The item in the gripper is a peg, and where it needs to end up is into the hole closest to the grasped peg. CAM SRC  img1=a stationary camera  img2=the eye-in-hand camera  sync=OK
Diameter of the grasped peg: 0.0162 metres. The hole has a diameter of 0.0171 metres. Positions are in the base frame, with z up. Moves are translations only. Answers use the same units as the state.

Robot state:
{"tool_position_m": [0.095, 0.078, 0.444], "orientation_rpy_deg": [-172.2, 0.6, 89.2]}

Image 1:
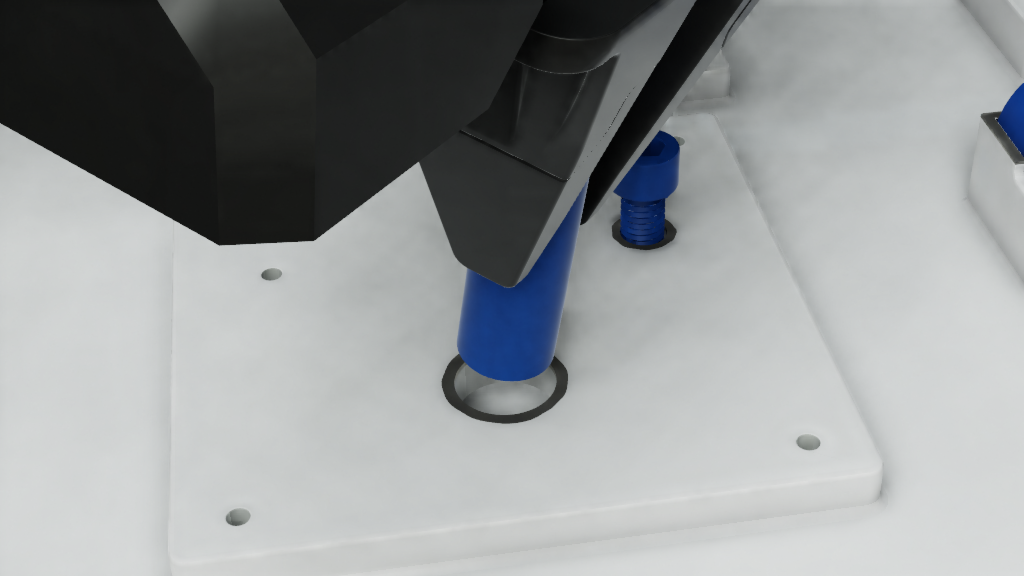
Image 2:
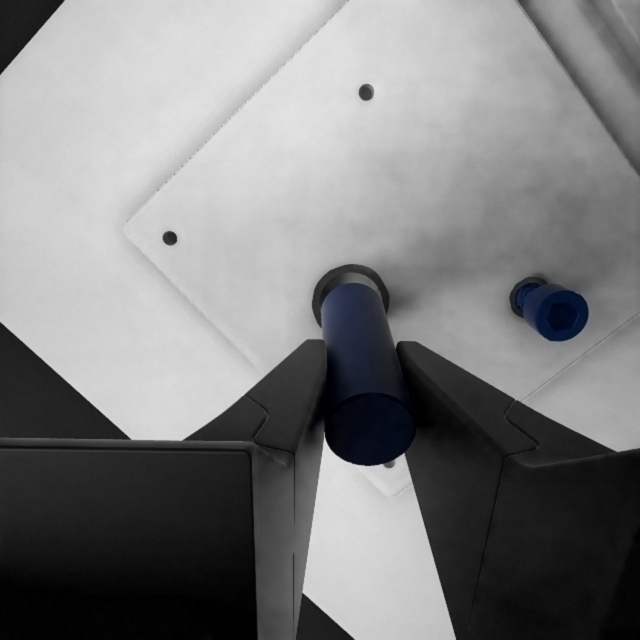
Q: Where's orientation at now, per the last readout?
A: [-172.2, 0.6, 89.2]
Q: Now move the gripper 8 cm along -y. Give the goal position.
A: [0.095, -0.002, 0.444]
